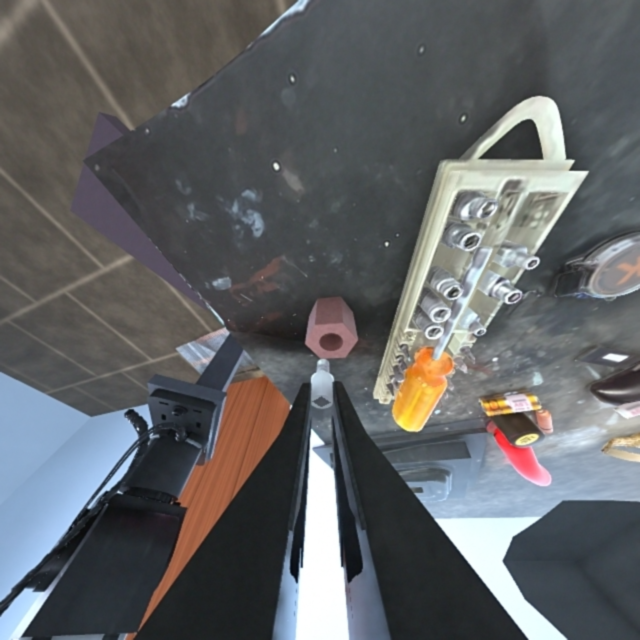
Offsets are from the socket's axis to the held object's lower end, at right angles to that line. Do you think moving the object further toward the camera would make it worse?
Yes
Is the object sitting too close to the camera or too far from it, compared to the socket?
Too close
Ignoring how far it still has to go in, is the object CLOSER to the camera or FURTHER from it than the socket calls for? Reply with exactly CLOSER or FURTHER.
CLOSER
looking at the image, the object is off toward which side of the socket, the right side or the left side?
the left side
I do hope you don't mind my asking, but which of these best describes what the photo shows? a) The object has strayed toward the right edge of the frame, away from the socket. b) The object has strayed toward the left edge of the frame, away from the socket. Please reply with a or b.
b
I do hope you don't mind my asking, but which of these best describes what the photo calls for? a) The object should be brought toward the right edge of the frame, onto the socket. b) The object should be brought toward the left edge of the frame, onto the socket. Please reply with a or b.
a
